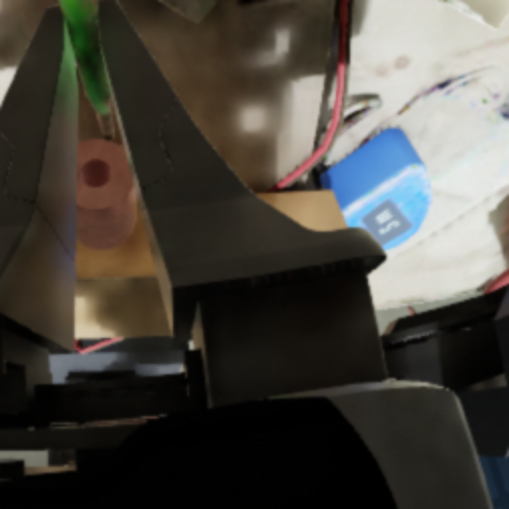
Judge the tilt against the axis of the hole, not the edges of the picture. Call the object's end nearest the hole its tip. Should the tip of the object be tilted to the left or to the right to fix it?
The tip should be tilted to the left.
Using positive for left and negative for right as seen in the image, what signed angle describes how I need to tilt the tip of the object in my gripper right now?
4.4°
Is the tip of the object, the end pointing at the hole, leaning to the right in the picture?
Yes
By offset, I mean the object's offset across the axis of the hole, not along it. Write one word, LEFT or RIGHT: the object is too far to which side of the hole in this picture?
RIGHT
